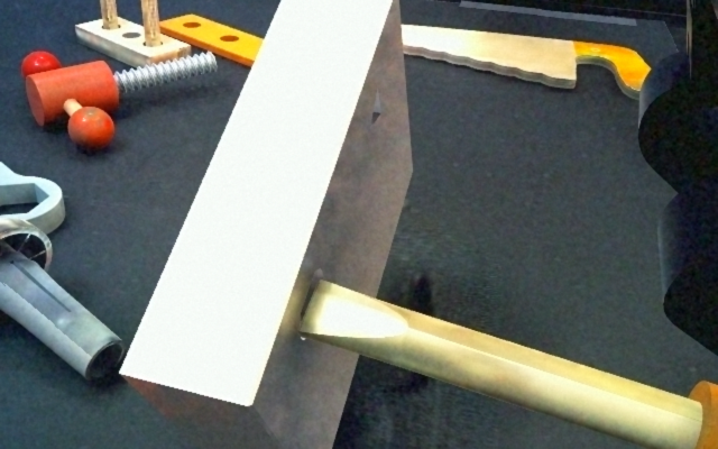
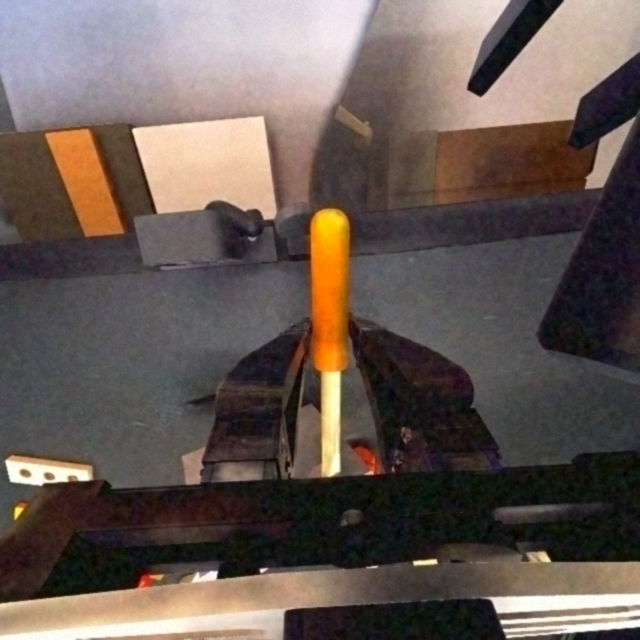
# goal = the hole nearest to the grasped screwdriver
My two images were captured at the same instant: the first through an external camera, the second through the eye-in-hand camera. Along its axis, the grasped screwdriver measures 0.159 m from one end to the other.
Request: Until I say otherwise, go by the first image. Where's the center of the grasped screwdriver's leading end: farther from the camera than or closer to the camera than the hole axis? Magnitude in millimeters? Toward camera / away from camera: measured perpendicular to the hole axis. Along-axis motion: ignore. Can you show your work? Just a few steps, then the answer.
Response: The first image: leading end at (308, 307), hole at (311, 304)
The second image: leading end at (331, 474), hole at (322, 471)
Let g be the gap along the axis, d the offset away from the first image's camera, and s the offset downward in the first image
s ≈ 0.7 mm
In the first image it looks -0.6 mm out along the axis: 0.97 g + 0.26 d = -0.6
In the second image it looks 5.3 mm across the axis (right is positive): -0.79 d + 0.61 s = 5.3
Solving: g = 1.0 mm, d = -6.2 mm
Answer: 6.2 mm closer

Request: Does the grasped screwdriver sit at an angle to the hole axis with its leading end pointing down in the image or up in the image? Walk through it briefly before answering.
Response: Leading end at (308, 307)
50 mm back along its center line: (551, 386)
If it were straight, that would be at (558, 362)
The difference has a component of 25.0 px down in the image
At about 5.31 px/mm, that's 25.0 / 5.31 = 4.7 mm
Its back end leans asin(4.7 / 50) = 5° that way, so its leading end points up in the image
Answer: Up

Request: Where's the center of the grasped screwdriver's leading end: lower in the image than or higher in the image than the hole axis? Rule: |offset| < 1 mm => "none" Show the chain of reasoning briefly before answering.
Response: Leading end at (308, 307), hole at (311, 304)
Gap along the axis ≈ 1.1 mm
Pushed straight in, it lands at (303, 306)
Its miss has a component of 3.6 px down in the image
Scale that way ≈ 4.88 px/mm
Offset = 3.6 / 4.88 = 0.7 mm
Answer: none

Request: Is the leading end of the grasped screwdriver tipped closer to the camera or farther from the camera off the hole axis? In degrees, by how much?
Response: 4 degrees closer

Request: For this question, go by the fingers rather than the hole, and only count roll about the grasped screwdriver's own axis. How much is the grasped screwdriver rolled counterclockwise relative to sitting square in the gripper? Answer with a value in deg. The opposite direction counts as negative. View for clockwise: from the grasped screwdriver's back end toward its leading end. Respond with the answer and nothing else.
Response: +28
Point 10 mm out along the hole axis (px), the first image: (357, 314)
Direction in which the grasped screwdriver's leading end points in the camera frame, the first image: [-0.94, -0.29, 0.17]
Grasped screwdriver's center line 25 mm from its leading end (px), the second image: (331, 441)
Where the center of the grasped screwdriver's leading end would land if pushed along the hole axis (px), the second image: (331, 475)
